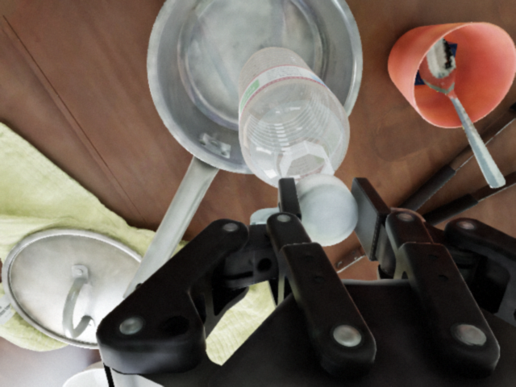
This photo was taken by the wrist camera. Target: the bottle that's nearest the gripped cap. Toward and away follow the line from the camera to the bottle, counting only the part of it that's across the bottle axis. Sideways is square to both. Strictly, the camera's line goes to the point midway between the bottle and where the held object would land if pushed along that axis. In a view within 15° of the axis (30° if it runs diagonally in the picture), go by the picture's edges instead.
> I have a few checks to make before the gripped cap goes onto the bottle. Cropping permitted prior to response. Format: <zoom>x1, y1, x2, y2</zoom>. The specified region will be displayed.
<zoom>240, 110, 380, 250</zoom>
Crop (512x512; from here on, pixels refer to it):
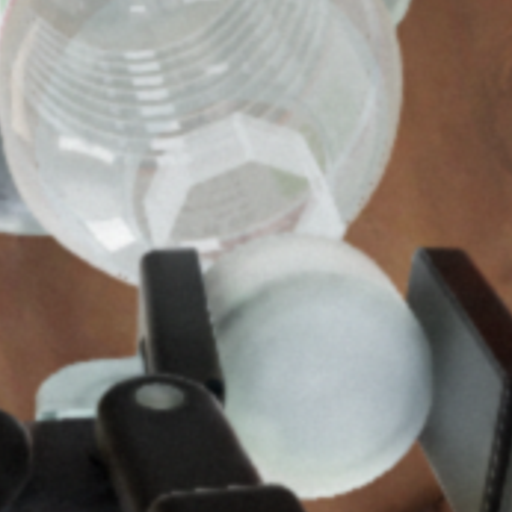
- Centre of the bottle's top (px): [249, 238]
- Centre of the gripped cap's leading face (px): [289, 342]
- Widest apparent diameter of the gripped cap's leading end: 233 px
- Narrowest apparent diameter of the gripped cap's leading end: 212 px
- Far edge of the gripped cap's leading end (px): [326, 439]
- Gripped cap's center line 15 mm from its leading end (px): [310, 386]
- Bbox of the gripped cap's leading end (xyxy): [173, 231, 404, 447]
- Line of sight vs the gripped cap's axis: 23°
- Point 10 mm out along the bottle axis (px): [263, 274]
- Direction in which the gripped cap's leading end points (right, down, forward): [-0.01, -0.33, 0.95]
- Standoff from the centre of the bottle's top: 6.1 mm
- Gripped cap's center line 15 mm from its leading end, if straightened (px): [313, 406]
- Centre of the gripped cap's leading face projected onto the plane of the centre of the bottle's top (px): [280, 318]
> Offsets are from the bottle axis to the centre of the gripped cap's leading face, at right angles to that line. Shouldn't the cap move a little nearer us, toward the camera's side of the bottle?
Yes
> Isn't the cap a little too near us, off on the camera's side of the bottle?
No
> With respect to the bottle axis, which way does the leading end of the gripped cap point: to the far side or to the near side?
Far side
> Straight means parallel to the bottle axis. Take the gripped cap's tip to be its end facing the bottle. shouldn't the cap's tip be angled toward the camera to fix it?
yes
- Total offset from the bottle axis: 13.1 mm
